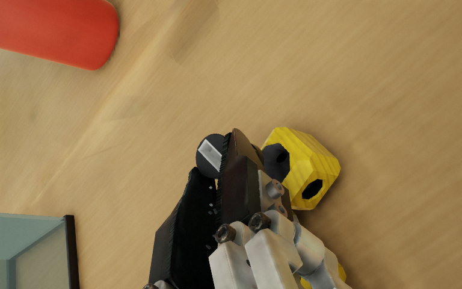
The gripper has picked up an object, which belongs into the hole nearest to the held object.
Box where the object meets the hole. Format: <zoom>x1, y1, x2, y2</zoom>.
<zoom>180, 110, 330, 260</zoom>
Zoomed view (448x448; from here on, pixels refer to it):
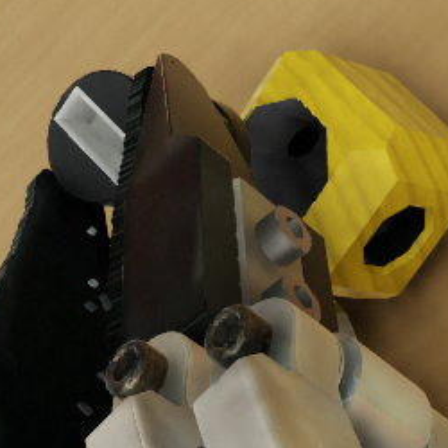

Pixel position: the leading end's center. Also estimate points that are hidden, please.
[206, 159]

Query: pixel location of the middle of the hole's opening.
[275, 163]

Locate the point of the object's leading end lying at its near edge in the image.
[255, 170]

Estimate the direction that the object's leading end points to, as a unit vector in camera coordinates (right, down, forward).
[0.57, 0.15, 0.81]

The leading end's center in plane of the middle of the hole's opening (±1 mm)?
no

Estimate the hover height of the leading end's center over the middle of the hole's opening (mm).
7 mm

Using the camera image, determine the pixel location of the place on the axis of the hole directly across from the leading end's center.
[241, 155]

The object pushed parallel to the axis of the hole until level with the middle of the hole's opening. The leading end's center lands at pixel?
[240, 167]

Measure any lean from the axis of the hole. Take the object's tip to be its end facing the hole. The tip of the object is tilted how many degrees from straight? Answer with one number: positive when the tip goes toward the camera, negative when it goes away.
-10°

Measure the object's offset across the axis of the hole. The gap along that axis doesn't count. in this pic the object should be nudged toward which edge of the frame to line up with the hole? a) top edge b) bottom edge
a

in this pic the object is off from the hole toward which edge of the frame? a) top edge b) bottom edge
b

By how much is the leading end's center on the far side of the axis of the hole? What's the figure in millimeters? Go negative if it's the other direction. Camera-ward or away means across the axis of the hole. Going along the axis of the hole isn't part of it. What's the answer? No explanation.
6

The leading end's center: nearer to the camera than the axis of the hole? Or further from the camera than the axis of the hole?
further
